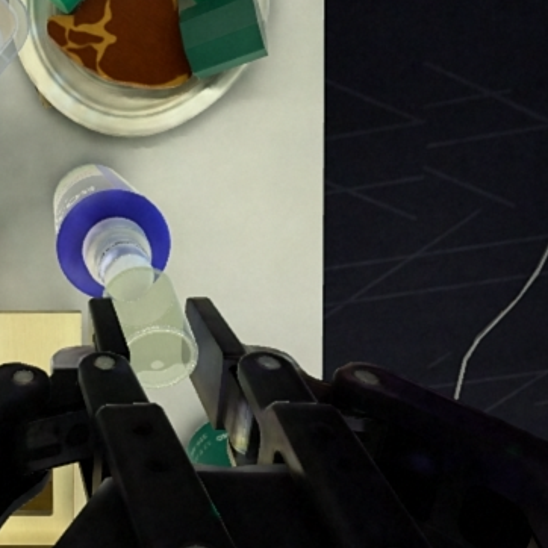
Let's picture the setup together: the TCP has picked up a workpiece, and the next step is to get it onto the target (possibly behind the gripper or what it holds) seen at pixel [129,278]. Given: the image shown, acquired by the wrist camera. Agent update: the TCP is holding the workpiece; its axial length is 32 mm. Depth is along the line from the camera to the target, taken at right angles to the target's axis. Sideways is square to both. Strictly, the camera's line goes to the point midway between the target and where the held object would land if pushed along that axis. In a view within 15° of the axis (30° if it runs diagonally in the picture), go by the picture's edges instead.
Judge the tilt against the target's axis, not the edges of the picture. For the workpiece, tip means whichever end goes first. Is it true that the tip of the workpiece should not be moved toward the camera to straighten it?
Yes

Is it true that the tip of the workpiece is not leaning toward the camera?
No

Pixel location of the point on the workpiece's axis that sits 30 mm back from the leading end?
(156,355)

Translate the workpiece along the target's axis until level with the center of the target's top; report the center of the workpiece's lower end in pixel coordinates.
(131,284)

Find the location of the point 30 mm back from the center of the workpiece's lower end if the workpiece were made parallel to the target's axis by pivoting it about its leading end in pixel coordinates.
(156,333)

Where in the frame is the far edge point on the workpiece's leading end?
(153,324)

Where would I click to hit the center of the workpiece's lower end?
(138,298)

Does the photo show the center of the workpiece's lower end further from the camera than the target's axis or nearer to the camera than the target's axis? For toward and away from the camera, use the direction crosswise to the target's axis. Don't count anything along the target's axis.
Further

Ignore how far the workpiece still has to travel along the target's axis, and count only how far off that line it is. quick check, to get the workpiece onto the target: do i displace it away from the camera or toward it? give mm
toward the camera, 2 mm

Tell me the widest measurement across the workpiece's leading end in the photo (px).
74 px

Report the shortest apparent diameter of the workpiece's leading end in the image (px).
61 px
